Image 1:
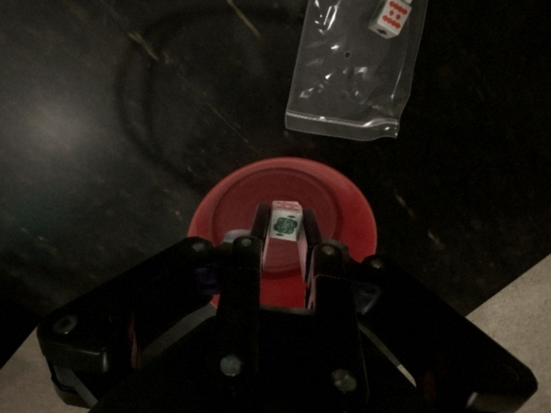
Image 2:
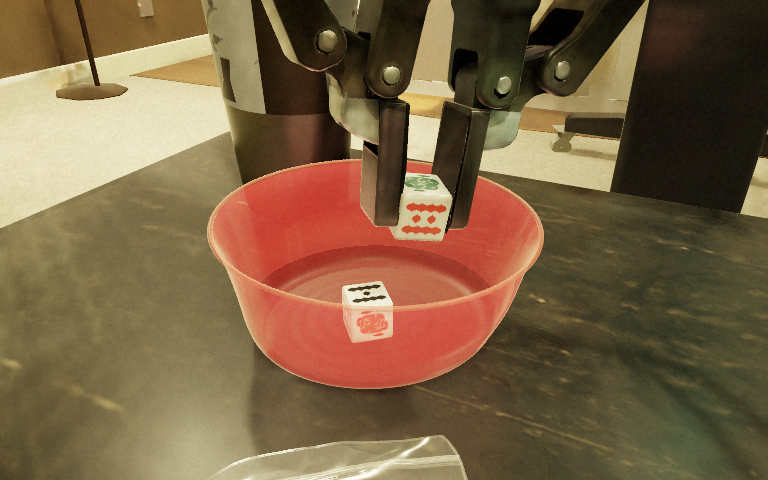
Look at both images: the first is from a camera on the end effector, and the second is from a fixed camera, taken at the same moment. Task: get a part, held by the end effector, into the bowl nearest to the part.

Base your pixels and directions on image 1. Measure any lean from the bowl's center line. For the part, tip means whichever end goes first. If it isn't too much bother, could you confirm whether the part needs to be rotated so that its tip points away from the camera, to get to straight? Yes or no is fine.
No

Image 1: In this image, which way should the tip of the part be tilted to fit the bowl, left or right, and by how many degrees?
Left, 6 degrees

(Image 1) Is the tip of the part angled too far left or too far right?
Too far right

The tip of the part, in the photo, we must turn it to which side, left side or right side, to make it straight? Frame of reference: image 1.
left

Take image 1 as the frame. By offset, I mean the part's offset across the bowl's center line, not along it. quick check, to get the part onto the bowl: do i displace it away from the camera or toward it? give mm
away from the camera, 28 mm

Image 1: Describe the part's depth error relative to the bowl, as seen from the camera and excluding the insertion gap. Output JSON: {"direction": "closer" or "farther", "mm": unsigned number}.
{"direction": "closer", "mm": 28}
